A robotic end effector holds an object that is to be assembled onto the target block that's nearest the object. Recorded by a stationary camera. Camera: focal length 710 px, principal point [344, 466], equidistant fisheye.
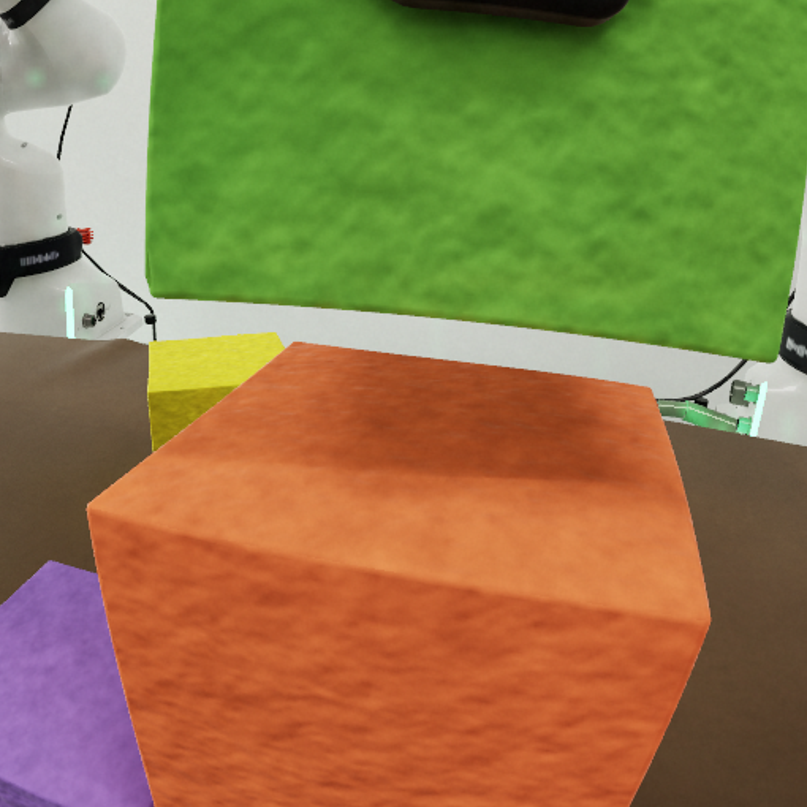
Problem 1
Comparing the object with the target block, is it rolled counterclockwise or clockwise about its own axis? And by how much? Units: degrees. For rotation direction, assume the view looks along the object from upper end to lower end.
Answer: 12° counterclockwise

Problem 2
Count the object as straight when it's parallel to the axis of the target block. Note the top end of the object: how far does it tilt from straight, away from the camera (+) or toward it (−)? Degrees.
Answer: 4°

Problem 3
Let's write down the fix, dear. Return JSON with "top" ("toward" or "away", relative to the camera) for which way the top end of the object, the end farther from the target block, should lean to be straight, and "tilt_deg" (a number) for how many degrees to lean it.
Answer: {"top": "toward", "tilt_deg": 4}

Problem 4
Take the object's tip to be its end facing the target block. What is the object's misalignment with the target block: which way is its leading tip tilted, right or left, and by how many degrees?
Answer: Left, 2 degrees

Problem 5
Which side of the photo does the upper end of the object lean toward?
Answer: The right.

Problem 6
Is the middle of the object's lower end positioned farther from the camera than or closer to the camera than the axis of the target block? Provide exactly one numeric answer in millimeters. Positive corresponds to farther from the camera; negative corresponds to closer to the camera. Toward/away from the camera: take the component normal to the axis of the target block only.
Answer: 11.0

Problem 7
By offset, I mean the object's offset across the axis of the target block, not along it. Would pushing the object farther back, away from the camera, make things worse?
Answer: Yes

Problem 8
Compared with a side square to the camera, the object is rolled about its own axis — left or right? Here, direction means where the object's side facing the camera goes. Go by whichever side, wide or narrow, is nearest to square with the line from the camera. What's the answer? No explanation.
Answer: right

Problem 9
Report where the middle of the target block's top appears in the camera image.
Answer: [437, 430]

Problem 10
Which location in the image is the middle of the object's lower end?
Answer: [457, 278]

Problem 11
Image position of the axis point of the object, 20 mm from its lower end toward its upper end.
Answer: [471, 127]

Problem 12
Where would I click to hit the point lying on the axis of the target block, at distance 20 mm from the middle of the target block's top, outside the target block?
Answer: [448, 272]

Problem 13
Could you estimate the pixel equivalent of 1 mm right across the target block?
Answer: 8.0

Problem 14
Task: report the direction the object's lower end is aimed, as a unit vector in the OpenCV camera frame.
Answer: [-0.07, 0.92, 0.40]

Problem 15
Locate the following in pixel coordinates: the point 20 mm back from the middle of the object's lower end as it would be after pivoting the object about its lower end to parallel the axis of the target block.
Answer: [465, 126]

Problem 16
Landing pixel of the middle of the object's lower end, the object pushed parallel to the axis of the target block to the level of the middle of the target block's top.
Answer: [448, 400]
